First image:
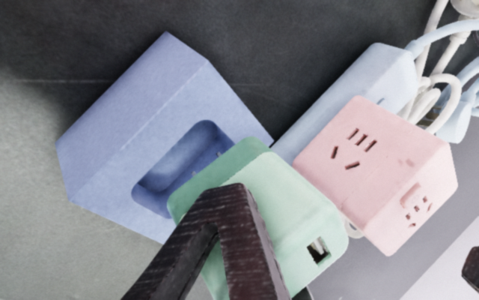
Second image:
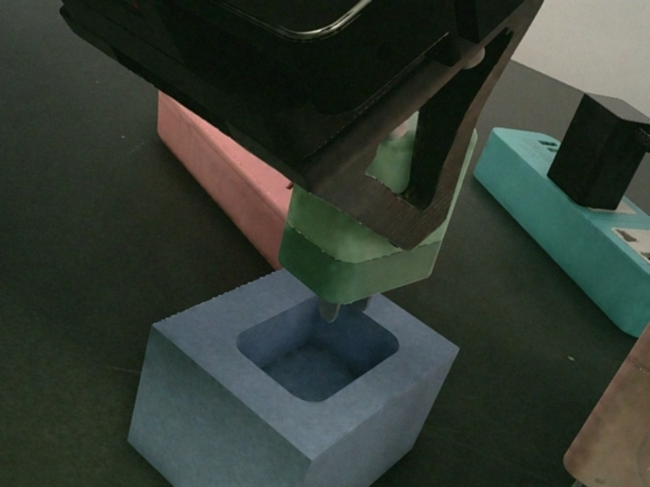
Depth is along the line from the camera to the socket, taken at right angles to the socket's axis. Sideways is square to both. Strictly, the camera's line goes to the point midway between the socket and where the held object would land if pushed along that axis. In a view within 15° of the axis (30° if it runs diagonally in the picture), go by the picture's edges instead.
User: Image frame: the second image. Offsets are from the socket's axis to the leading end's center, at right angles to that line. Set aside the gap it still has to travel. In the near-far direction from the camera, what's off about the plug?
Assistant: It's too far from the camera.
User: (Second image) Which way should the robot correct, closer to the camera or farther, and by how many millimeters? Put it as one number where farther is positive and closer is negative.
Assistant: -7.9 mm
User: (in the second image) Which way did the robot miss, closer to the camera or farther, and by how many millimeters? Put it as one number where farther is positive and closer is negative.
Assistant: +7.9 mm
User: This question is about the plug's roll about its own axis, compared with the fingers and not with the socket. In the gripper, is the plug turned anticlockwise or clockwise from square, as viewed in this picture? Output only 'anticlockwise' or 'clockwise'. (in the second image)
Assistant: clockwise
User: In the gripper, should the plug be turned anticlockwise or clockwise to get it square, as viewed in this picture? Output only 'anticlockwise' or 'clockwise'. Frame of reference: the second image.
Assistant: anticlockwise
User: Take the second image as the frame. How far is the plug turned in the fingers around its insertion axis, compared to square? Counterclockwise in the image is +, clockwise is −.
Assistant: -1.9°
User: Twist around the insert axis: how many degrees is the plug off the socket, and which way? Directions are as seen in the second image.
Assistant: 9.9°, clockwise
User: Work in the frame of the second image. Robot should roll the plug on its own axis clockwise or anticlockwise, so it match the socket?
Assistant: anticlockwise
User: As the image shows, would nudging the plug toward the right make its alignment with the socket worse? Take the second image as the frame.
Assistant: Yes
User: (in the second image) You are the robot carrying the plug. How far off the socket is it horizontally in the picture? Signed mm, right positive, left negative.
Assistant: +2.8 mm
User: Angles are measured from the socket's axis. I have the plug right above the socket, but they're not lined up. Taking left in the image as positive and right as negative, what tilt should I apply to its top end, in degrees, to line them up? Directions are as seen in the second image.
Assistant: -3.5°
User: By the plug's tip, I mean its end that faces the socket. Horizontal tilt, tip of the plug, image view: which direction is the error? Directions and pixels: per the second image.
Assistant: Right
